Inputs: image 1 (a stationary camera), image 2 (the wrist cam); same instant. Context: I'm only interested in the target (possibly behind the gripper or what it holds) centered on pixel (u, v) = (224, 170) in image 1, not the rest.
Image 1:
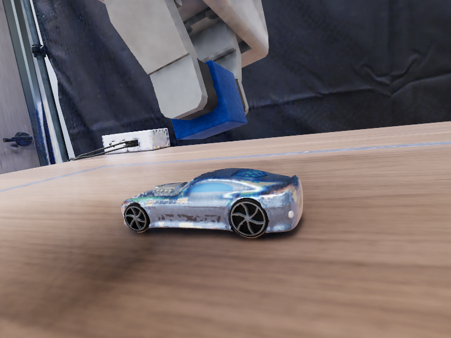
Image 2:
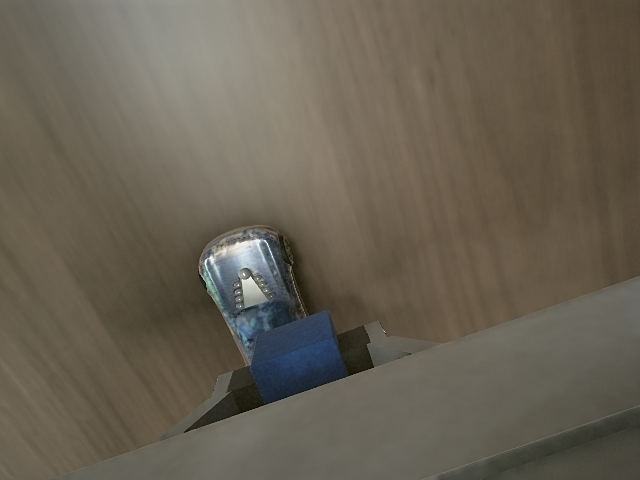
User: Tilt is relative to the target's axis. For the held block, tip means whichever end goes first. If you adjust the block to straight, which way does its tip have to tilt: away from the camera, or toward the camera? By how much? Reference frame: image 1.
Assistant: Away from the camera, 9 degrees
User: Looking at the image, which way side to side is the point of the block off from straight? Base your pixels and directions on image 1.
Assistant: Right
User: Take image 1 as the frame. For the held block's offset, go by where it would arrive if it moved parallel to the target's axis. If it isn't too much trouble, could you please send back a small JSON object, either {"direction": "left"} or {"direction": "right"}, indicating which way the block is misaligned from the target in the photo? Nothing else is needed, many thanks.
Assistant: {"direction": "left"}
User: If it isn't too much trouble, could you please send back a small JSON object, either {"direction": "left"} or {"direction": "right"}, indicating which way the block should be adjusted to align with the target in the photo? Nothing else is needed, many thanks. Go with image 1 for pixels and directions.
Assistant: {"direction": "right"}
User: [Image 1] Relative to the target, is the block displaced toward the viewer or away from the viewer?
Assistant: Away from the viewer
